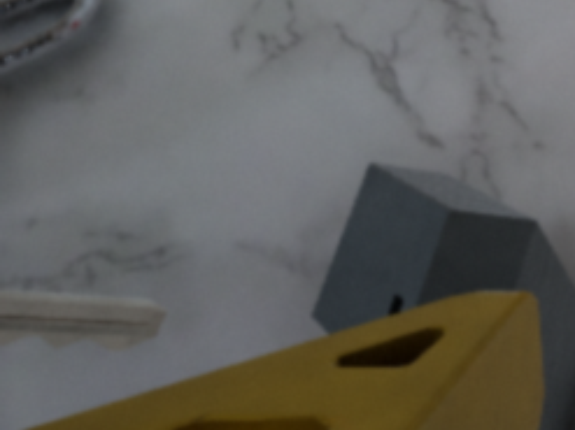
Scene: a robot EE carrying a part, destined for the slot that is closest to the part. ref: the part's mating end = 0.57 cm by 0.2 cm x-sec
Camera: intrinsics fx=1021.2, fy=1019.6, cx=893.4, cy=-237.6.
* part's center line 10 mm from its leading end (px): (66, 319)
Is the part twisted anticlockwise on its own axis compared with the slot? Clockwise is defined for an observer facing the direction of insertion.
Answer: no
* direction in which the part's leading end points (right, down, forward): [0.67, 0.39, 0.63]
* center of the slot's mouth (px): (390, 323)
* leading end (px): (160, 323)
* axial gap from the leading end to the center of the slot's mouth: 30.5 mm
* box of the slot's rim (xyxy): [376, 293, 403, 355]
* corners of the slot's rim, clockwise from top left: (395, 293), (403, 300), (384, 355), (376, 347)
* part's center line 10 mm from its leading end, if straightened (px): (66, 319)
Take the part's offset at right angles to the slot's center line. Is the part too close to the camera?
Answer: Yes.
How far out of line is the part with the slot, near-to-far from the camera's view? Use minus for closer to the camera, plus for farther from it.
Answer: -3.7 mm
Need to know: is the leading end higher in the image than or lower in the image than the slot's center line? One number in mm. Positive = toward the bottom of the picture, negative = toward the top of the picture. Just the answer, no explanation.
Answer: 1.3
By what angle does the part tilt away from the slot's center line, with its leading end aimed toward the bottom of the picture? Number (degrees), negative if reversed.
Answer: -0.4
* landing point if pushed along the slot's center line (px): (398, 334)
